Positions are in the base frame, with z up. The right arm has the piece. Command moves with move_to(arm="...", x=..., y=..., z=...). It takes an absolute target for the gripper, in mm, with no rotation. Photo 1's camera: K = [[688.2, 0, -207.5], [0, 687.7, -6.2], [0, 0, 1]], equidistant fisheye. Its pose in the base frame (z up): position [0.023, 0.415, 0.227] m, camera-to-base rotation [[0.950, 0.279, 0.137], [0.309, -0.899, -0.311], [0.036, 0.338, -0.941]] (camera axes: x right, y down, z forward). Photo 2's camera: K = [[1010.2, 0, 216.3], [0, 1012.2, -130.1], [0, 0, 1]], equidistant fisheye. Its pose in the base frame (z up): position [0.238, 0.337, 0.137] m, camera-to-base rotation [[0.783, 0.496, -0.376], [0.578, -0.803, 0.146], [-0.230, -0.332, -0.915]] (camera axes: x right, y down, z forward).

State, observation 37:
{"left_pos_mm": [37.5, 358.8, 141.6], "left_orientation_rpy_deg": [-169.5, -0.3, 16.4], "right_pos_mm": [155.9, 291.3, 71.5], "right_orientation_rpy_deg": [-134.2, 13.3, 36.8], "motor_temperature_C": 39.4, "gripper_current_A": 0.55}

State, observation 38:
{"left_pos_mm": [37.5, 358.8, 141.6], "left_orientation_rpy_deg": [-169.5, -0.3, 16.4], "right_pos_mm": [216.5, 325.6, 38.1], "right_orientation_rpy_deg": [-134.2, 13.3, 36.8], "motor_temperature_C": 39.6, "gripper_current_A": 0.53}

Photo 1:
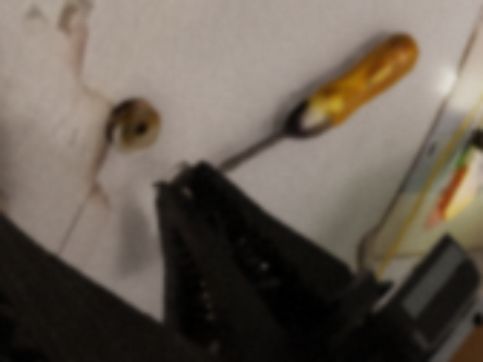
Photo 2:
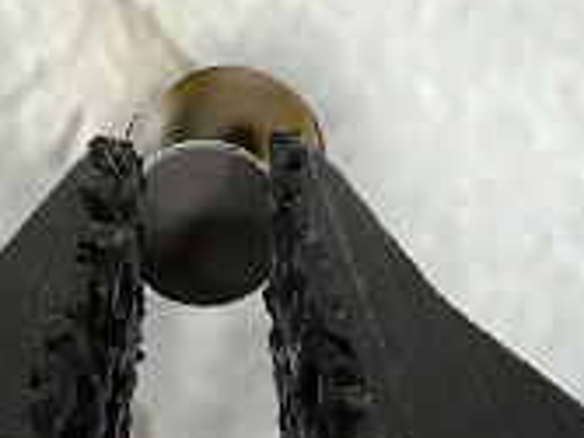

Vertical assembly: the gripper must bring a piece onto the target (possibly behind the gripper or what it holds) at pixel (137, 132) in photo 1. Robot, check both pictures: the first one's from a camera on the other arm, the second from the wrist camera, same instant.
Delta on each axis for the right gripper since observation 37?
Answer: [60.6, 34.3, -33.4]
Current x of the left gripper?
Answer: 37.5 mm
